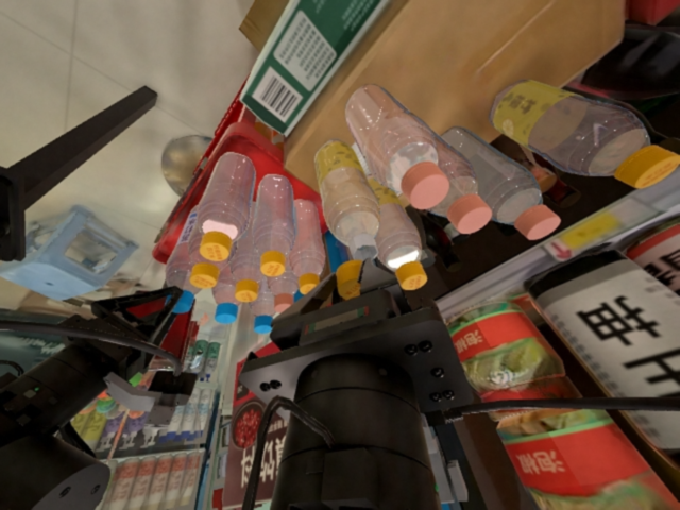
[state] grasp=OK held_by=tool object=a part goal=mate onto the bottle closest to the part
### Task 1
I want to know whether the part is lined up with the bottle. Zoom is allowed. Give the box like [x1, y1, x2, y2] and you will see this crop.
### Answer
[310, 210, 420, 320]
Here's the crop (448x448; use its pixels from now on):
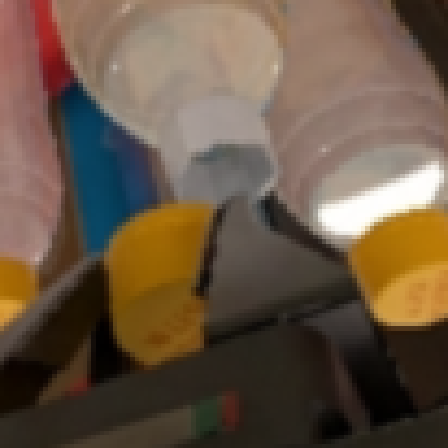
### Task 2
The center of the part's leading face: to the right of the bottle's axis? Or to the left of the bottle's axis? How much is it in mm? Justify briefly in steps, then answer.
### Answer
Leading end at (180, 255), bottle at (225, 178)
Gap along the axis ≈ 20.0 mm
Pushed straight on, it lands at (162, 185)
Its miss has a component of 62.4 px left
Scale that way ≈ 4.48 px/mm
Offset = 62.4 / 4.48 = 13.9 mm
Final answer: left, 13.9 mm
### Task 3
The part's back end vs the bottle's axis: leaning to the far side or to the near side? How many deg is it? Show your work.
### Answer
If it were straight, the part would be seen about 53° from end-on
It's seen about 50° from end-on
Its back end leans 53 - 50 = 3° to the near side, so its leading end points to the far side
Final answer: near side, 3°
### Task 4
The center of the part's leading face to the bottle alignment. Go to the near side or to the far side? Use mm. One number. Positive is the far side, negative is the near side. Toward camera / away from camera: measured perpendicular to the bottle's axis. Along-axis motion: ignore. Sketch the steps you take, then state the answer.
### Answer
Leading end at (180, 255), bottle at (225, 178)
Gap along the axis ≈ 20.0 mm
Pushed straight on, it lands at (162, 185)
Its miss has a component of 11.1 px to the near side
Scale that way ≈ 2.91 px/mm
Offset = 11.1 / 2.91 = 3.8 mm
Final answer: 3.8
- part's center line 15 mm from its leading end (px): (188, 312)
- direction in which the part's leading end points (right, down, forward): [-0.06, -0.70, 0.71]
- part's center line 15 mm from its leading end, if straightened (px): (196, 314)
